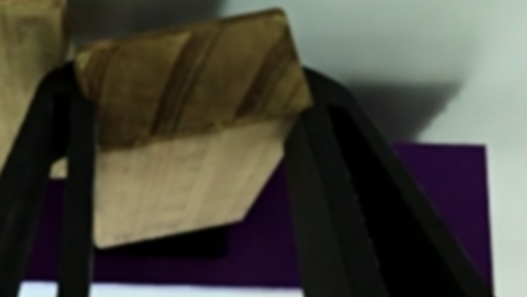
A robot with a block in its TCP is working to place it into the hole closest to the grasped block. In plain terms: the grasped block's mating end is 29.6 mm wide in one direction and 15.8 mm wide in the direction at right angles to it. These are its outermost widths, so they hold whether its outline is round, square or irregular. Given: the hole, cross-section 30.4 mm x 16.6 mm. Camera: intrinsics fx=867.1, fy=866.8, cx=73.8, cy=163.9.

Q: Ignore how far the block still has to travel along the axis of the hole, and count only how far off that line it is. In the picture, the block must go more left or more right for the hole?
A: More left
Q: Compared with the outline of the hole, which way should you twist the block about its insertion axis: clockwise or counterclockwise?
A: Twist it clockwise.
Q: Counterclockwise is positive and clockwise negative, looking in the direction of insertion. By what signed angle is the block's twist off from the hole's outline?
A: +12°
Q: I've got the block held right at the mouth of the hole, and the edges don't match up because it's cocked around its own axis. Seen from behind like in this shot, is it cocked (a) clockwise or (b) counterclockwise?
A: b
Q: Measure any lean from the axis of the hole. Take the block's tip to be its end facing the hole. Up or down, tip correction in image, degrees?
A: Up 8°
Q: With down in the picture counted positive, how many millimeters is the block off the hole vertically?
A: -2.9 mm
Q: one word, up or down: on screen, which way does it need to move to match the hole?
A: down
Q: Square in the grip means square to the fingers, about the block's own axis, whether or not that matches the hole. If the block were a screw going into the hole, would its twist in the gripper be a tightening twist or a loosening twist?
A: It would be a loosening twist of 13 degrees.
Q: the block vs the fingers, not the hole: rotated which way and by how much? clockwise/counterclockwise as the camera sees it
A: counterclockwise, 13°
